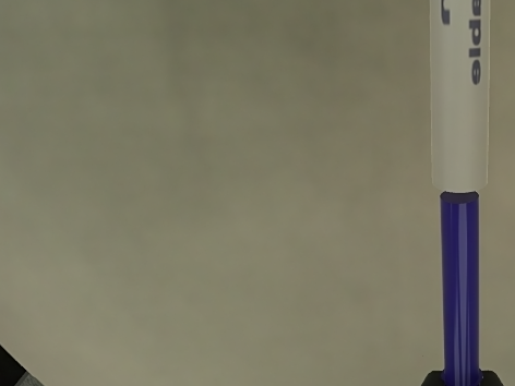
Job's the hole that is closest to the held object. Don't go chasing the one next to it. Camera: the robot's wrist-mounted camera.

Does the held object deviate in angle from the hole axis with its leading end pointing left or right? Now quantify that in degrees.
Left, 1°
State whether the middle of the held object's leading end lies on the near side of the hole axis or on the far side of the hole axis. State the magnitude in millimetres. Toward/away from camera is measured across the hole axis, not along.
Far side, 1.9 mm
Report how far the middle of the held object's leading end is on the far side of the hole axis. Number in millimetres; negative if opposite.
1.9
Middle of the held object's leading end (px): [459, 195]
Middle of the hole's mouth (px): [459, 181]
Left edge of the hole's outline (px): [436, 181]
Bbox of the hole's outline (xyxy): [436, 173, 482, 190]
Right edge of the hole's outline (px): [482, 181]
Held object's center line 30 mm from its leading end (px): [461, 349]
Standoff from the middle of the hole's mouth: 3.1 mm
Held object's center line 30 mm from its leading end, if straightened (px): [459, 348]
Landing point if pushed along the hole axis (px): [459, 176]
